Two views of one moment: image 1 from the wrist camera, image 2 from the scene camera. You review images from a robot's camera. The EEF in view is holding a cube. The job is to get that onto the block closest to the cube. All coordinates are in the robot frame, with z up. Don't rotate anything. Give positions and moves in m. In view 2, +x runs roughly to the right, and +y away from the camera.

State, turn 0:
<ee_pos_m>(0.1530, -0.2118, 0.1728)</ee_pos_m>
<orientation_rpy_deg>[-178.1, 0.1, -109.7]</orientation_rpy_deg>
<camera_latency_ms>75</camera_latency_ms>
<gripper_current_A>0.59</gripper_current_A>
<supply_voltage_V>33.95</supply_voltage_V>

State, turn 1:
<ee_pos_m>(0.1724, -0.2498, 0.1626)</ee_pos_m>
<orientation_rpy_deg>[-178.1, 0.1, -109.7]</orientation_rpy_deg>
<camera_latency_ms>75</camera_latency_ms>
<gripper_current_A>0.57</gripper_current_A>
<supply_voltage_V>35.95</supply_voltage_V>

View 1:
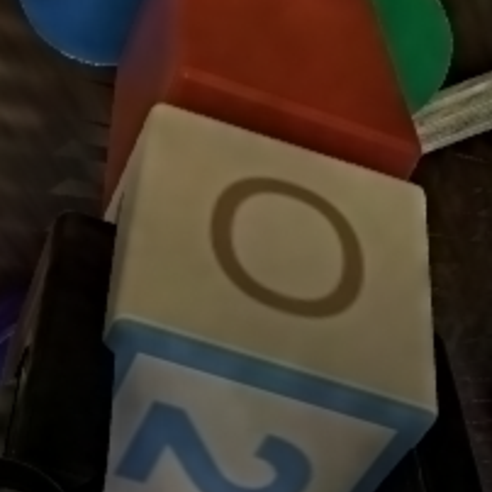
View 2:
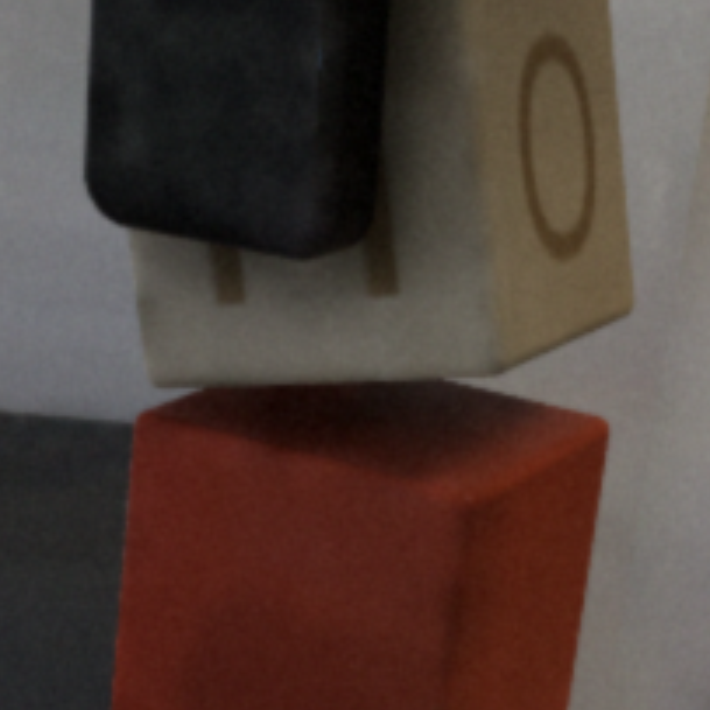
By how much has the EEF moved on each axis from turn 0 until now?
(0.0194, -0.0380, -0.0102)
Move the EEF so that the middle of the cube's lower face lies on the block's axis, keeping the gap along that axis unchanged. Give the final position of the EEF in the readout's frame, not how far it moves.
(0.1717, -0.2514, 0.1626)
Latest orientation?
[-178.1, 0.1, -109.7]
